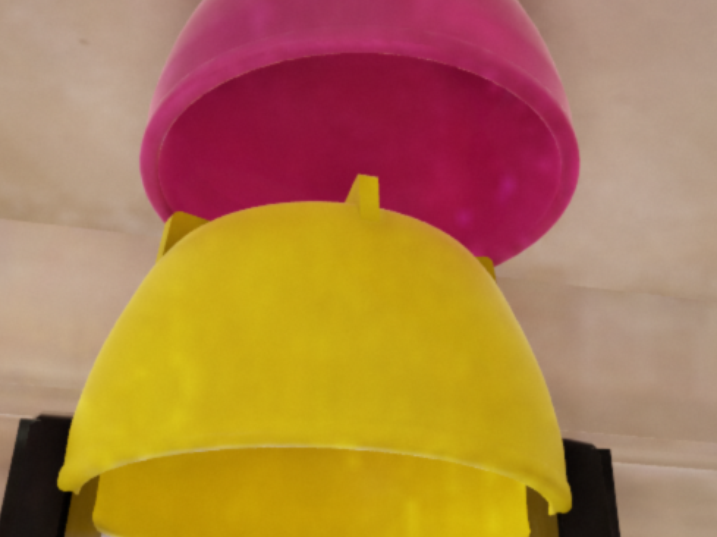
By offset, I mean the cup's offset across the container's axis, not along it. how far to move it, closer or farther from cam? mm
closer, 4 mm
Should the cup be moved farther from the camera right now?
No
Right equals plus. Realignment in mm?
4 mm
